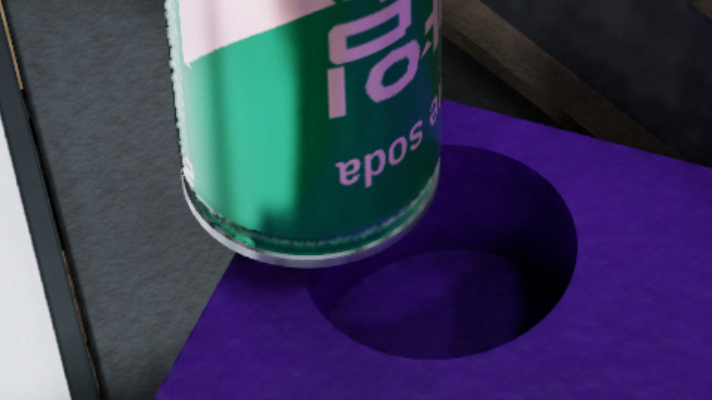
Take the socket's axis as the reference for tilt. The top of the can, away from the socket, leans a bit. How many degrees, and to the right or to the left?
4° to the right
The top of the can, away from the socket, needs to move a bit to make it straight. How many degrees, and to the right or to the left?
4° to the left
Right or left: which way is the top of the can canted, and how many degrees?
Right, 4 degrees
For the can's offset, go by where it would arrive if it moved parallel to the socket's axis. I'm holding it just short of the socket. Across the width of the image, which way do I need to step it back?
To the right.
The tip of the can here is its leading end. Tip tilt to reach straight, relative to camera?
2° away from the camera.
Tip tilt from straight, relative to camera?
2° toward the camera.
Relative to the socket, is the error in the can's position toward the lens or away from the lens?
Away from the lens
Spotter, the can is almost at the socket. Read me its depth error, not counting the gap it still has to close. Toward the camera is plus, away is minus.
-15 mm
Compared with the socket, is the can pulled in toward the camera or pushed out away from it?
Pushed out
